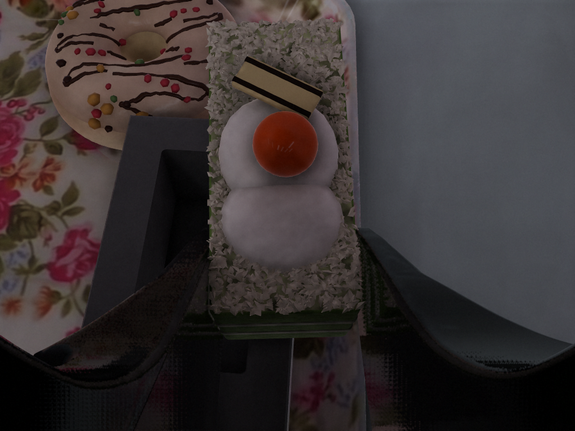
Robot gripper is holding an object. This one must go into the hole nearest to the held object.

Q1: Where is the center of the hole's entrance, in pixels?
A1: (199,250)
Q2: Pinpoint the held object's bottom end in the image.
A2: (280,209)
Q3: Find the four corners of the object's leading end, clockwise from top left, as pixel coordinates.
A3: (222,96), (330,93), (347,336), (224,341)
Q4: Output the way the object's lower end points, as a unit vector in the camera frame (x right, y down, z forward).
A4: [-0.01, 0.31, 0.95]
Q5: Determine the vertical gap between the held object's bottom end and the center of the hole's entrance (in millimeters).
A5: 21 mm
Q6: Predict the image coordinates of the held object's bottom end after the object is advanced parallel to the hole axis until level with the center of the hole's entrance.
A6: (281,248)
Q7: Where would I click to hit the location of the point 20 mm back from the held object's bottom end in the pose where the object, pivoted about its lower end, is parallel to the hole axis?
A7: (279,163)
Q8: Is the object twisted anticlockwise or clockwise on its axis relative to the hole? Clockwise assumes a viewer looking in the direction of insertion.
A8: Anticlockwise
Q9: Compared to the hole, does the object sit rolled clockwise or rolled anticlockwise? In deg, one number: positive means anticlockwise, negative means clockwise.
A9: 5.9
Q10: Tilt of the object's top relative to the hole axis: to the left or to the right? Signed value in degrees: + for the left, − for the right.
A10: 1.3
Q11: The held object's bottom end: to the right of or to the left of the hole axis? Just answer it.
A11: Right
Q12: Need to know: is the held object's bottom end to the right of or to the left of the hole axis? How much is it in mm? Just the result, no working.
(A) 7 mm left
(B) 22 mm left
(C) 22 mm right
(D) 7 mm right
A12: C
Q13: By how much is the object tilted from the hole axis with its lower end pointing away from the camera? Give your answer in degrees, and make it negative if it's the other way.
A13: 11.5
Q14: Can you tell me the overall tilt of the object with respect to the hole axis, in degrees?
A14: 11.5°
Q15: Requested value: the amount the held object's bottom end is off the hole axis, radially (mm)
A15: 22 mm
